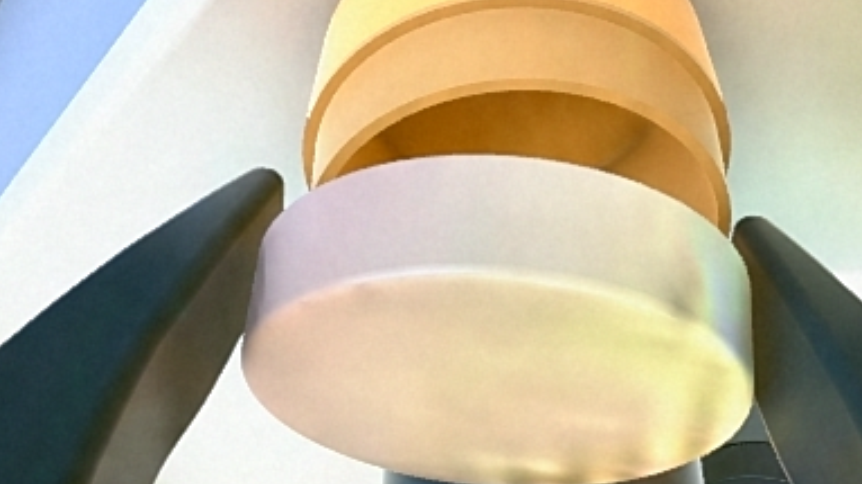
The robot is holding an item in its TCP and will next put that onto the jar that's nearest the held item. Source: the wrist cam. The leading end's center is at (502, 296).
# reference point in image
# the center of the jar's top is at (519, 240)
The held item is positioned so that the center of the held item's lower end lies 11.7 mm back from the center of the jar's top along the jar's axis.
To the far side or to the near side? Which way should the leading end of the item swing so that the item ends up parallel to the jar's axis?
far side
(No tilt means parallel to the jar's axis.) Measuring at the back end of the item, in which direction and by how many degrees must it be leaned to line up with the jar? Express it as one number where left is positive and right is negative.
-5°
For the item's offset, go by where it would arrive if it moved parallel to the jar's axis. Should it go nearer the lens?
No
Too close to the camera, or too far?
Too close.
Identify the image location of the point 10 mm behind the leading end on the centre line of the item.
(497, 356)
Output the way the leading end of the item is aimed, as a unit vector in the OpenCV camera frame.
[0.07, -0.88, 0.47]
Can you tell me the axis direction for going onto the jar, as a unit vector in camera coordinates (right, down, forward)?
[-0.01, -0.78, 0.62]
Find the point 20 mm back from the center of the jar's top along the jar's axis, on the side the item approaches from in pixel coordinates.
(523, 344)
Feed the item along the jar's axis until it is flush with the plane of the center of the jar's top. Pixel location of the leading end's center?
(500, 237)
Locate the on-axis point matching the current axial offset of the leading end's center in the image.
(521, 299)
